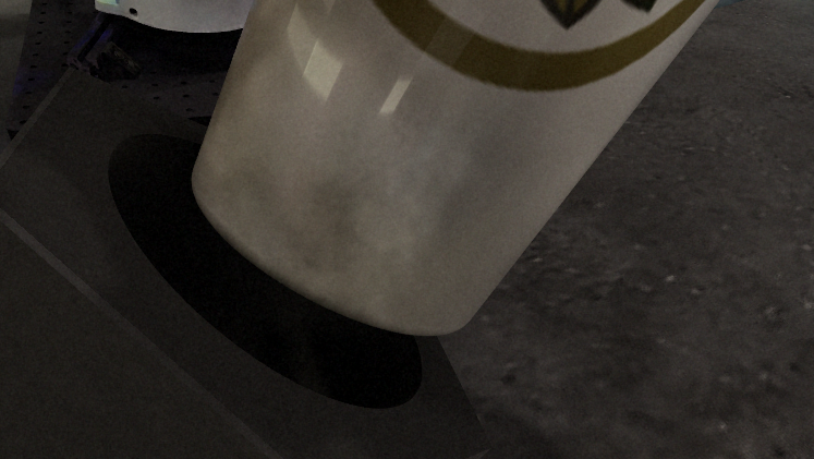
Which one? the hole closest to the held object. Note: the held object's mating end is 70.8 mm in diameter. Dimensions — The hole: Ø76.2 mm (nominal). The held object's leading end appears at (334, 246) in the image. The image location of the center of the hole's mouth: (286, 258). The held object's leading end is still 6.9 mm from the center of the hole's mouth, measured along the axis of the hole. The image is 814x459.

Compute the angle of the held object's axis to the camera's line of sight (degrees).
71
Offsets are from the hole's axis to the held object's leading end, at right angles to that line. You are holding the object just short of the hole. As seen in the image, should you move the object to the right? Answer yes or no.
No
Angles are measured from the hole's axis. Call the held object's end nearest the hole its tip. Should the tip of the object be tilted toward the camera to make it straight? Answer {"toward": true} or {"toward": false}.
{"toward": true}
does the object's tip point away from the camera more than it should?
yes
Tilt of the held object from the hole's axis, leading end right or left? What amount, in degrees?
12° right
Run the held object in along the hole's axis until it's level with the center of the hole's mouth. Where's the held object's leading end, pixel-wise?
(314, 268)
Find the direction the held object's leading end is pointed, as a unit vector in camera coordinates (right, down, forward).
[-0.49, 0.83, 0.26]
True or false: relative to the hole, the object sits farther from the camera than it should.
True
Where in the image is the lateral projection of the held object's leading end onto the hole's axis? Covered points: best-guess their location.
(306, 234)
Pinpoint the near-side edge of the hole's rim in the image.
(215, 328)
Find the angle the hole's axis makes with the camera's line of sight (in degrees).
68
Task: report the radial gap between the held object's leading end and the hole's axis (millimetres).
8.9
